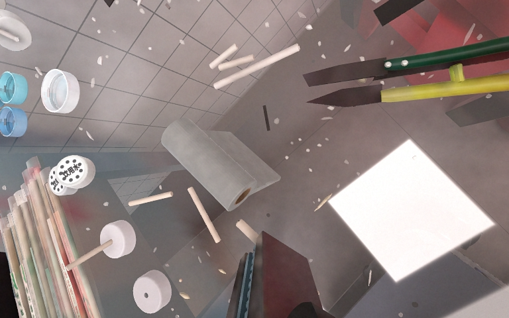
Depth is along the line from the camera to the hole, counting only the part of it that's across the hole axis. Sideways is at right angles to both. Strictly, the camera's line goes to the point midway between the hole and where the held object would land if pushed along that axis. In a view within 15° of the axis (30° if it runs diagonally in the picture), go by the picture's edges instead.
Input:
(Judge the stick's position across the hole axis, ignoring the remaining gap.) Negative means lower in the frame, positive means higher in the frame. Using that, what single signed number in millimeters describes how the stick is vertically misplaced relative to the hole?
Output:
-10 mm
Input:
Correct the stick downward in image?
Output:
No
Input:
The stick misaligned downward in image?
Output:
Yes
